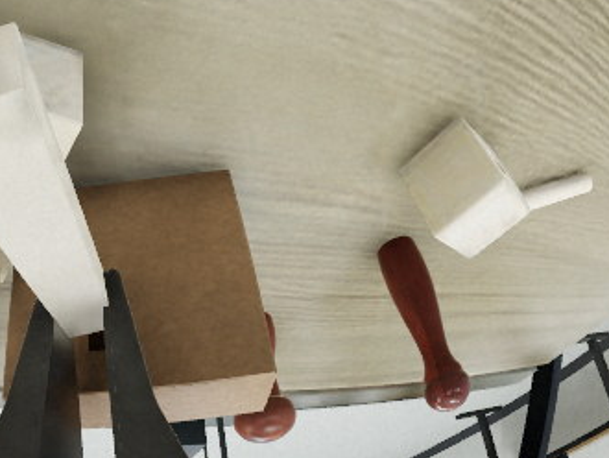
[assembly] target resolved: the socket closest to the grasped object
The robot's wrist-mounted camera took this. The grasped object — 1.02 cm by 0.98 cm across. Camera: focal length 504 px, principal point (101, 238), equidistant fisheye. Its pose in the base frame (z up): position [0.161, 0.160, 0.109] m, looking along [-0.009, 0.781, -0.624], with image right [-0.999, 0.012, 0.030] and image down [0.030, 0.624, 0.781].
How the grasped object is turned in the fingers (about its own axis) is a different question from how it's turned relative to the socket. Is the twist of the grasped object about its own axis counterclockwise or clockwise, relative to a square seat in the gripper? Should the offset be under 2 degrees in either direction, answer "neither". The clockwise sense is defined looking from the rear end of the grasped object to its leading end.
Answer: counterclockwise
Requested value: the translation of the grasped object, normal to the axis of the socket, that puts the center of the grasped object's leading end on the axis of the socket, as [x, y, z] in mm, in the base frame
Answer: [0.1, 0.0, -7.2]
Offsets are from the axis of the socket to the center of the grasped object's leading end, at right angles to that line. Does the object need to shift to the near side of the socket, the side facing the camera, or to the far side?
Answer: far
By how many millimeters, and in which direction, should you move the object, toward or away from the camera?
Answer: 7.0 mm away from the camera
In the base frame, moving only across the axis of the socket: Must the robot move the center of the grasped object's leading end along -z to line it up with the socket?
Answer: yes
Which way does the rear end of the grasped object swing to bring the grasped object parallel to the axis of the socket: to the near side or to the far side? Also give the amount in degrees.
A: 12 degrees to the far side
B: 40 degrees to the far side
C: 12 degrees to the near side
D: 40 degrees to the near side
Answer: A
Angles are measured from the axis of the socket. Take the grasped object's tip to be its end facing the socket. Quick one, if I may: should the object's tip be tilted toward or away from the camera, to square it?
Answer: Toward
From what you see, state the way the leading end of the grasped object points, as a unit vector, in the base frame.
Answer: [-0.13, 0.97, -0.21]
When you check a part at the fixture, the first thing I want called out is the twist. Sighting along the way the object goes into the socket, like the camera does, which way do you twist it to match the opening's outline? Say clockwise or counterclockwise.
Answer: clockwise
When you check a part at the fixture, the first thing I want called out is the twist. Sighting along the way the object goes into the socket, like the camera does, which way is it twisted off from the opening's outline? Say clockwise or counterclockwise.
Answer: counterclockwise
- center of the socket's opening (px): (102, 325)
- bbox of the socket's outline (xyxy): [75, 300, 131, 352]
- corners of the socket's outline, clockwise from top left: (75, 305), (128, 300), (131, 347), (75, 352)
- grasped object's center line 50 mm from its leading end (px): (20, 179)
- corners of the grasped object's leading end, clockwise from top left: (60, 294), (108, 283), (117, 327), (68, 338)
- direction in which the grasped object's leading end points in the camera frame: [0.14, 0.44, 0.89]
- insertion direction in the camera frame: [0.16, 0.61, 0.77]
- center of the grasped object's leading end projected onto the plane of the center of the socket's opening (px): (104, 352)
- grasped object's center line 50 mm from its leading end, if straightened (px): (19, 118)
